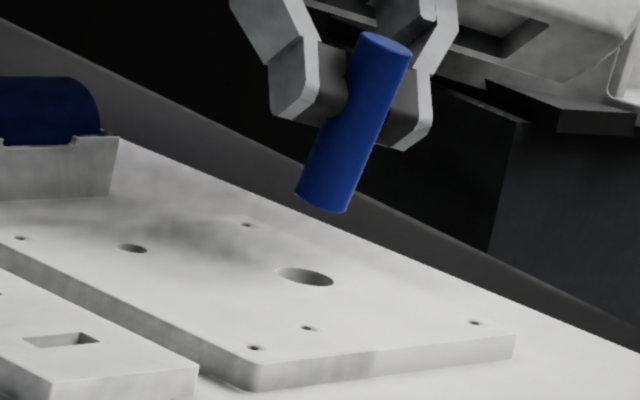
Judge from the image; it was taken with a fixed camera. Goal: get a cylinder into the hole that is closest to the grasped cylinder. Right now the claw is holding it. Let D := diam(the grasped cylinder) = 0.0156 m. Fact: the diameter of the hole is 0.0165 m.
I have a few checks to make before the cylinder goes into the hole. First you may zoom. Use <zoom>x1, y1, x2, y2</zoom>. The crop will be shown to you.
<zoom>210, 0, 560, 350</zoom>
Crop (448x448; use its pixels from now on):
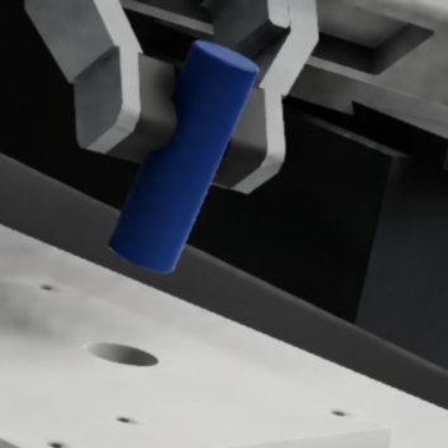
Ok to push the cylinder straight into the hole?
Not yet. Swing the cylinder's upper end 11° left, pivoting on its lower end. Then guide it straight in.
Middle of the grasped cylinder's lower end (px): (139, 258)
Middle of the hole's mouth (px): (120, 353)
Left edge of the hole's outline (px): (83, 345)
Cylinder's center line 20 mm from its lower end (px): (174, 175)
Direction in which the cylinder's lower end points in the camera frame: [-0.38, 0.89, 0.24]
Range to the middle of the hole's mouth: 70.6 cm
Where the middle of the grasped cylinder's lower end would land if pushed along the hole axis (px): (119, 352)
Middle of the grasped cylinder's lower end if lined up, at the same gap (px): (140, 258)
